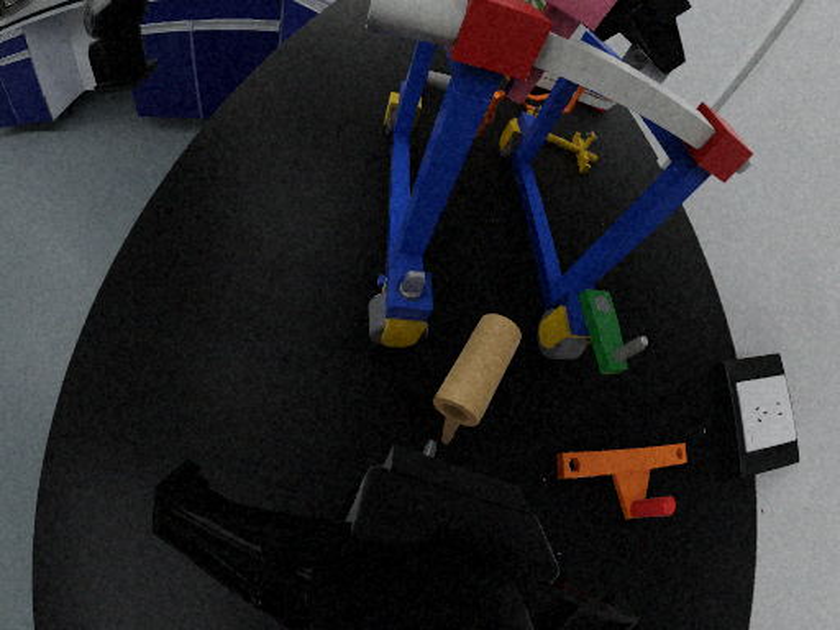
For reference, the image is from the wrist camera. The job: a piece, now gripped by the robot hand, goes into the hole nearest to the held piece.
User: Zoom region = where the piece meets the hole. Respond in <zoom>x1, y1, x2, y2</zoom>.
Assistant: <zoom>360, 350, 530, 520</zoom>
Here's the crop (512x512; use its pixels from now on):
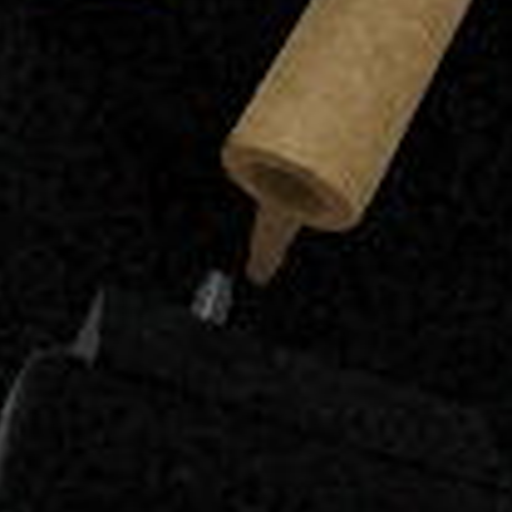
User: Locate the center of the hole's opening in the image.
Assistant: (287, 189)
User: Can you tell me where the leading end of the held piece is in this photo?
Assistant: (220, 274)
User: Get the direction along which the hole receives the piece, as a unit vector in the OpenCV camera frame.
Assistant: [0.50, -0.70, 0.51]
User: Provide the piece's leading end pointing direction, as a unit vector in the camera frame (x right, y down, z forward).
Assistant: [0.30, -0.76, 0.57]
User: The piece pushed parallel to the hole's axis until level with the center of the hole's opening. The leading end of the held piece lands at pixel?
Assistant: (268, 192)
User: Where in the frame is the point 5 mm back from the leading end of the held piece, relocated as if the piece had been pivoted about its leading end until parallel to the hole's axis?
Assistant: (206, 298)
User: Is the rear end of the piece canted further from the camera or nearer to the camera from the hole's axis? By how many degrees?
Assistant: 2 degrees nearer
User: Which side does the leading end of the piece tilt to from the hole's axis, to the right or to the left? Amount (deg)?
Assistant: 12 degrees left
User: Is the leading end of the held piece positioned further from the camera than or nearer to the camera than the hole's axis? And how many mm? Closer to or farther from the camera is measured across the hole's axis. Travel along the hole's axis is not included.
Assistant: Unclear from this view: somewhere between 2.0 mm nearer and 9.0 mm further. A closer look or another angle would help.
